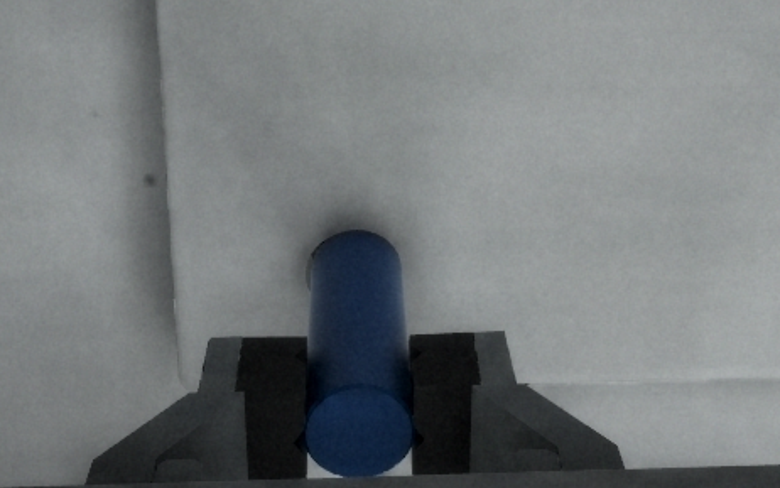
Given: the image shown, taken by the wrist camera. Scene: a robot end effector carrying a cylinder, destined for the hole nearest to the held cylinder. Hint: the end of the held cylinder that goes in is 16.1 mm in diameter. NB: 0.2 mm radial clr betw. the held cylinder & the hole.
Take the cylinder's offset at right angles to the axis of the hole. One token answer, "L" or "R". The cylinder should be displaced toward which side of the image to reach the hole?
L
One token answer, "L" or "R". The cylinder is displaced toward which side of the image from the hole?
R
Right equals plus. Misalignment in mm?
1 mm
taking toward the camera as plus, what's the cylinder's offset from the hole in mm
+2 mm
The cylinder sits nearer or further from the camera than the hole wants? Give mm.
Nearer, 2 mm.
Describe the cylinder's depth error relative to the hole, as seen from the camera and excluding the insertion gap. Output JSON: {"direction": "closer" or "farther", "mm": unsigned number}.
{"direction": "closer", "mm": 2}
